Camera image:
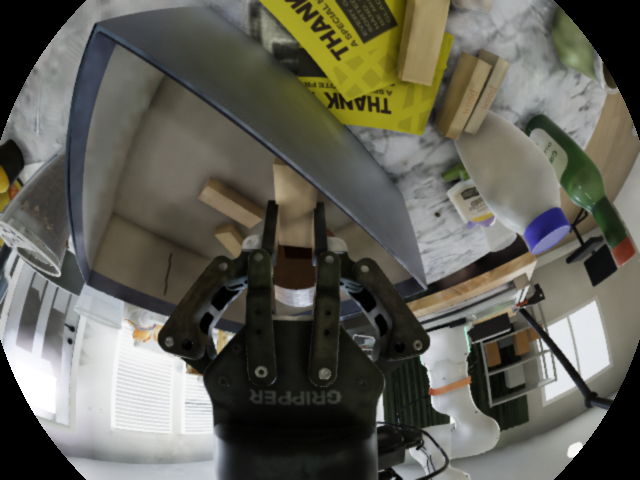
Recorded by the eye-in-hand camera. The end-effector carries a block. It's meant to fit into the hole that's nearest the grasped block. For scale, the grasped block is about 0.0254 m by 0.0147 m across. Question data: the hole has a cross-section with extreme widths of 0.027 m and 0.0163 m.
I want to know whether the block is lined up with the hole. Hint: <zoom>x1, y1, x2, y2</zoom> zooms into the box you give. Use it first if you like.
<zoom>230, 170, 360, 300</zoom>
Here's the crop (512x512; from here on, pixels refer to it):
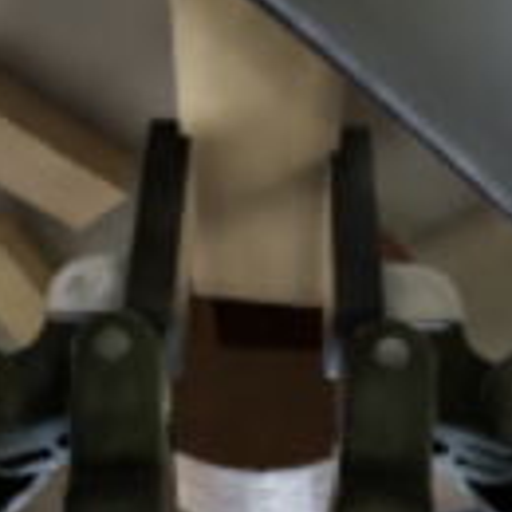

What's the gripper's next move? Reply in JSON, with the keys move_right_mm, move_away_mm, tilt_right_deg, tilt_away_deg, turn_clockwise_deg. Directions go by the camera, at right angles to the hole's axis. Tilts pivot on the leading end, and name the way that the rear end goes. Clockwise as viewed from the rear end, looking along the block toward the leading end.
{"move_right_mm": -0.1, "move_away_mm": -3.2, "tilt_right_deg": -4, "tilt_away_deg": -1, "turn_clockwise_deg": -2}

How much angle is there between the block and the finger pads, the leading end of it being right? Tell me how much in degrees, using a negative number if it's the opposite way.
+0.2

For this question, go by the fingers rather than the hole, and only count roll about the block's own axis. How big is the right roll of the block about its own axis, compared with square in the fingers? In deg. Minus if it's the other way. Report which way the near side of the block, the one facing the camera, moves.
-5.2

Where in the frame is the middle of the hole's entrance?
[265, 315]

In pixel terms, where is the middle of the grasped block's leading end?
[261, 272]

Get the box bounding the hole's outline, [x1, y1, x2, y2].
[197, 281, 331, 352]

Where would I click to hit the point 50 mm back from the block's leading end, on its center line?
[264, 90]
